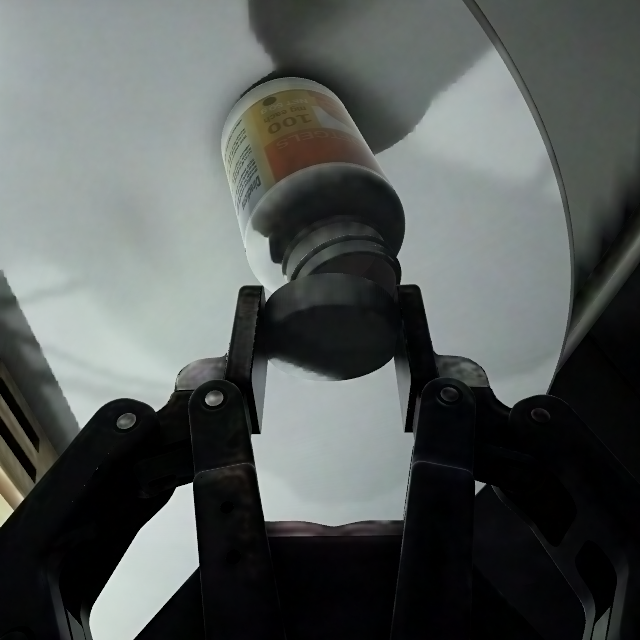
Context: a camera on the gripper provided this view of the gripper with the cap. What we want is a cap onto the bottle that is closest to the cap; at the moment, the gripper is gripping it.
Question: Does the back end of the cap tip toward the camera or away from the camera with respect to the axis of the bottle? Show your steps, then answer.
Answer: Leading end at (329, 316)
10 mm back along its center line: (330, 344)
If it were straight, that would be at (338, 341)
The difference has a component of 1.1 px away from the camera
At about 2.17 px/mm, that's 1.1 / 2.17 = 0.5 mm
Its back end leans asin(0.5 / 10) = 3° that way, so its leading end points toward the camera
=> Away
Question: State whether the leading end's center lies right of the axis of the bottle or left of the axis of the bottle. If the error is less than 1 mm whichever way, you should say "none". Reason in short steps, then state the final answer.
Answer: Leading end at (329, 316), bottle at (349, 293)
Gap along the axis ≈ 9.8 mm
Pushed straight on, it lands at (321, 294)
Its miss has a component of 25.9 px left
Scale that way ≈ 3.17 px/mm
Offset = 25.9 / 3.17 = 8.2 mm
=> Left
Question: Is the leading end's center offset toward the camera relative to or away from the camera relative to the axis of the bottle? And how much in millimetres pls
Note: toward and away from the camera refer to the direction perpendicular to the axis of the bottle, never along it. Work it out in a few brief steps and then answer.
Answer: Leading end at (329, 316), bottle at (349, 293)
Gap along the axis ≈ 9.8 mm
Pushed straight on, it lands at (321, 294)
Its miss has a component of 9.0 px toward the camera
Scale that way ≈ 2.18 px/mm
Offset = 9.0 / 2.18 = 4.1 mm
=> Toward, 4.1 mm
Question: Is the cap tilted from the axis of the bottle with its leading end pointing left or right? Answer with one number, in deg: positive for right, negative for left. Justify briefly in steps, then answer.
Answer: Leading end at (329, 316)
10 mm back along its center line: (330, 344)
If it were straight, that would be at (338, 341)
The difference has a component of 8.4 px left
At about 3.44 px/mm, that's 8.4 / 3.44 = 2.4 mm
Its back end leans asin(2.4 / 10) = 14° that way, so its leading end points right
=> +14
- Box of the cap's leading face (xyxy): [262, 272, 396, 353]
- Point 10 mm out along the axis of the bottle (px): (358, 316)
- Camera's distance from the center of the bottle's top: 17.8 cm
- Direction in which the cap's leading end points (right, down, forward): [-0.02, -0.80, 0.60]
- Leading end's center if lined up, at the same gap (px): (357, 315)
